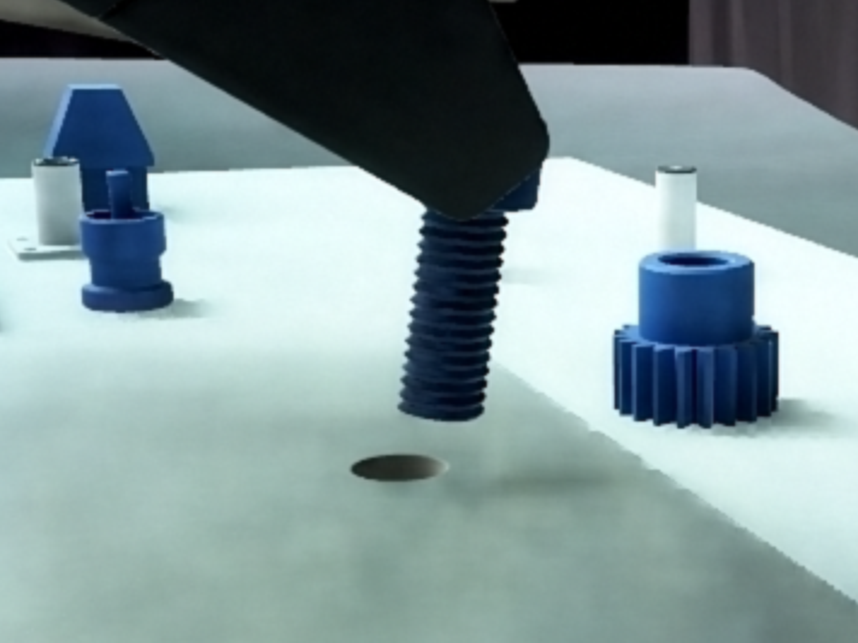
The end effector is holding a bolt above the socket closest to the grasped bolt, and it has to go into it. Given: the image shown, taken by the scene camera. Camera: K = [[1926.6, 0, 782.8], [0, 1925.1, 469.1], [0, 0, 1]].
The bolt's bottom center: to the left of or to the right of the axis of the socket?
Right
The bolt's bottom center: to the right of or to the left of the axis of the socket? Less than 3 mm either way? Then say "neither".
Right
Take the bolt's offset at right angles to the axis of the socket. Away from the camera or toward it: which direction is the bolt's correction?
Away from the camera.
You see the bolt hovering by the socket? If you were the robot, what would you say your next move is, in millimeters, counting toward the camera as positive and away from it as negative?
-2.4 mm
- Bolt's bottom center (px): (440, 410)
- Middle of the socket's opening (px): (399, 466)
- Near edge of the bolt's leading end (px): (441, 421)
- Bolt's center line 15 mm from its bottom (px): (460, 254)
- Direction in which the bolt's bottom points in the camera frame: [-0.17, 0.95, 0.26]
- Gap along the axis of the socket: 6.1 mm
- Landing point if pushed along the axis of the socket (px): (442, 472)
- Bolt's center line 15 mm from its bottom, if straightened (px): (436, 253)
